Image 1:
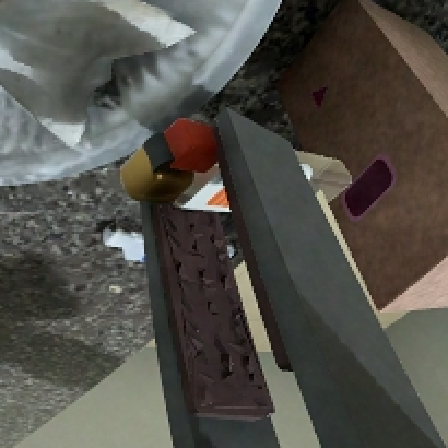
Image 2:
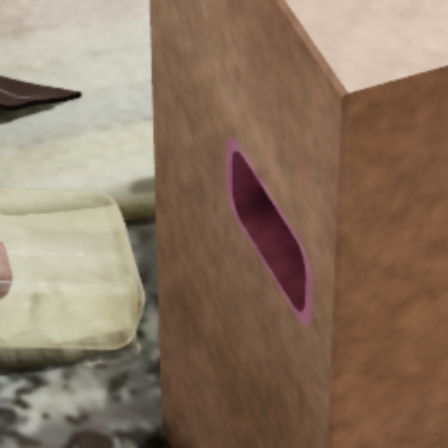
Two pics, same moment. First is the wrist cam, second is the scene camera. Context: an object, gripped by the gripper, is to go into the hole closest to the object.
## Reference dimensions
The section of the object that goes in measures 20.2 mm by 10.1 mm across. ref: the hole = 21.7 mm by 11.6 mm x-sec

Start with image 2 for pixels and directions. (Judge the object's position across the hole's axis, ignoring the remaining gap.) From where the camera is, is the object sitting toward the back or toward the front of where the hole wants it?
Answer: front

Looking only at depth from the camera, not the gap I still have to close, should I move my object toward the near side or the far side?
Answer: Toward the far side.

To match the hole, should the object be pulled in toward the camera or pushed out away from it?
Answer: Pushed out

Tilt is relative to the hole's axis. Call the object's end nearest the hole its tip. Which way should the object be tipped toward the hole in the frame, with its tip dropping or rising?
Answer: rising

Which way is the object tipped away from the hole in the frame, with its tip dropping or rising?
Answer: dropping

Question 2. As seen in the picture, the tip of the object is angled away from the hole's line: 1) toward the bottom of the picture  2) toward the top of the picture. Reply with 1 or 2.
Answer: 1

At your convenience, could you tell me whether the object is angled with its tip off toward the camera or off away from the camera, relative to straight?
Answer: Away
